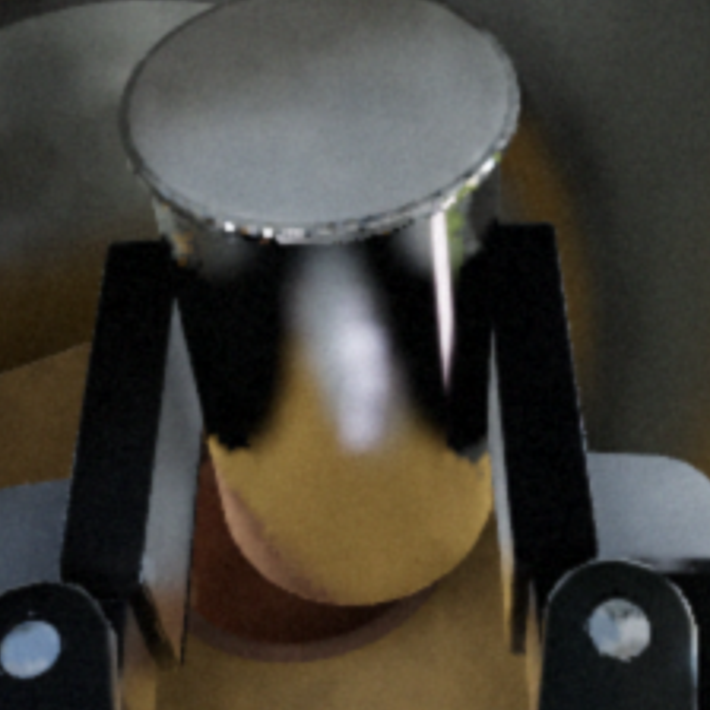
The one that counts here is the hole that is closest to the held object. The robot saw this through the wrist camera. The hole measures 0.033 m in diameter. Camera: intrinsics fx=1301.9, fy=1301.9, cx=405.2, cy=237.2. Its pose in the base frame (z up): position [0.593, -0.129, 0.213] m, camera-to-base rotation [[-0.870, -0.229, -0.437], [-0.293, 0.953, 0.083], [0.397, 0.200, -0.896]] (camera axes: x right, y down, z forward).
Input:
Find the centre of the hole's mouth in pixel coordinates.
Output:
x=301, y=523
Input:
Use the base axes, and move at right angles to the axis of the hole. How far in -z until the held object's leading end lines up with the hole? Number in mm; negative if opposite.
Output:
2
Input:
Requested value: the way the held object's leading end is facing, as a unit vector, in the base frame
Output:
[-0.50, 0.73, -0.47]
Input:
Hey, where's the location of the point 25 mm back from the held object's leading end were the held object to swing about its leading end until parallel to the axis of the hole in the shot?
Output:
x=340, y=340
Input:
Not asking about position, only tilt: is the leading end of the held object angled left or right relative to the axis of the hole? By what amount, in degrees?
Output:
1° left
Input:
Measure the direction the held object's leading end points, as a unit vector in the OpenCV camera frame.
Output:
[0.03, 0.71, 0.70]
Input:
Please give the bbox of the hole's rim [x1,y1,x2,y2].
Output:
[166, 420, 437, 644]
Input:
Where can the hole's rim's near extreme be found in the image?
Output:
x=316, y=641
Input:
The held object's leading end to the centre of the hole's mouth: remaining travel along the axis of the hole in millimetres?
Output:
5 mm
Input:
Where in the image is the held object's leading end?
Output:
x=358, y=488
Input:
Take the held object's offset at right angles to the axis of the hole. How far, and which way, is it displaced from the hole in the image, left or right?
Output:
7 mm right
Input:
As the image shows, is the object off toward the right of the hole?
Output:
Yes
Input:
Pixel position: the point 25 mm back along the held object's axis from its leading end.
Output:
x=345, y=352
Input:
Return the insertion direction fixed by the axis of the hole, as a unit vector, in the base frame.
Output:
[-0.50, 0.76, -0.41]
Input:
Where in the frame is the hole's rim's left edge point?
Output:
x=165, y=546
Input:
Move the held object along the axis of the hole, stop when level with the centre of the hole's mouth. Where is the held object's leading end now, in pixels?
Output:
x=362, y=514
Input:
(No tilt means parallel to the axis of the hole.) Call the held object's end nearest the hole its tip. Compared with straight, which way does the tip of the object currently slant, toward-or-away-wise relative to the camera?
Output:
Away from the camera
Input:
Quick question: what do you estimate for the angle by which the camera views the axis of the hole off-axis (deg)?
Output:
38
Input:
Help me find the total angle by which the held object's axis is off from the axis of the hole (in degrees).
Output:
4
